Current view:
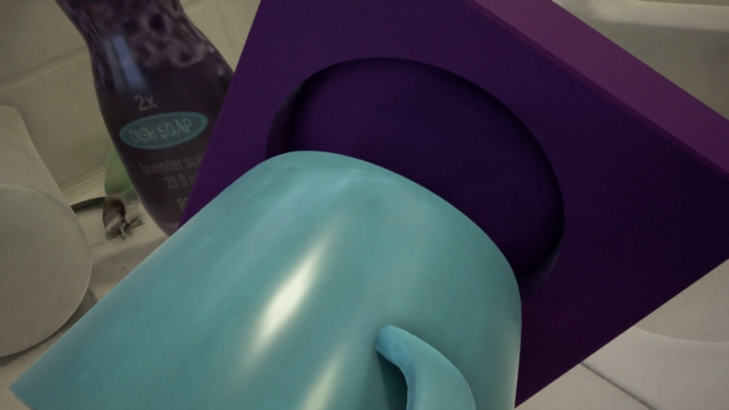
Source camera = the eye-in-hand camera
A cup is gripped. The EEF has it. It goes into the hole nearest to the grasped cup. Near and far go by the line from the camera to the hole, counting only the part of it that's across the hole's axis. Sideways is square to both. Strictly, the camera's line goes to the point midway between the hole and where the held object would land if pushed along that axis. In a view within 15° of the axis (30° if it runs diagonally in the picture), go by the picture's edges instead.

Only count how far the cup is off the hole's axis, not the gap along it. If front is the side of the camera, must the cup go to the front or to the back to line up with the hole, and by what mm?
To the back, 3.4 mm.
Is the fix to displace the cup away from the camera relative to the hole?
Yes
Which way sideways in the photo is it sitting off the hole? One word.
right
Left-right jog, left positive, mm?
0.7 mm
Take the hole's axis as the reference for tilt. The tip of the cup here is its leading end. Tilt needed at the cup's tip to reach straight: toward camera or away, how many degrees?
Away, 23°
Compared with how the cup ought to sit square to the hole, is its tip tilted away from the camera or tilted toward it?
Toward it
